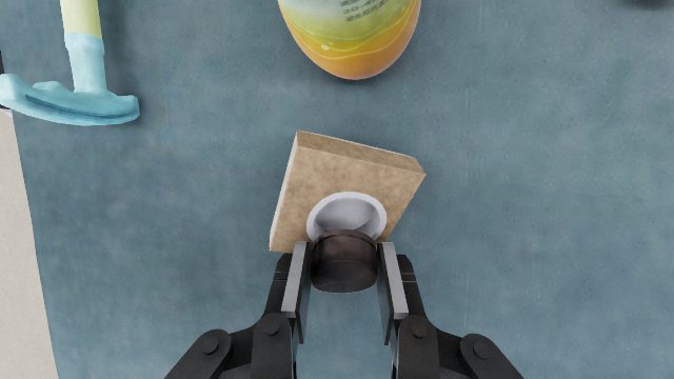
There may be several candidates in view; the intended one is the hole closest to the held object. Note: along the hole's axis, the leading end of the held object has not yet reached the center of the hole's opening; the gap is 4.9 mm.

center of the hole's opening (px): x=346, y=224
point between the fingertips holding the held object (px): x=344, y=265
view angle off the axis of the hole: 46°
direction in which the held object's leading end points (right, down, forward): [0.00, -0.70, 0.71]
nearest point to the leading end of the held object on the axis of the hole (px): x=347, y=231
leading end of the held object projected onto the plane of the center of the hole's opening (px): x=341, y=240
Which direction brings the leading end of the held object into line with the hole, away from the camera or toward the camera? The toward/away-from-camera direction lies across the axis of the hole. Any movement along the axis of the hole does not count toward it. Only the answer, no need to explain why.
toward
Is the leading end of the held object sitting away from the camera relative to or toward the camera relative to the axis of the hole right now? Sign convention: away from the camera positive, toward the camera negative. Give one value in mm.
10.3
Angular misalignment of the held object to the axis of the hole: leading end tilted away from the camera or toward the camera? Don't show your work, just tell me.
toward
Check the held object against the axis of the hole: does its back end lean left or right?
left
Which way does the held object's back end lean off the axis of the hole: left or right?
left
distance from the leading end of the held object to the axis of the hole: 10.9 mm
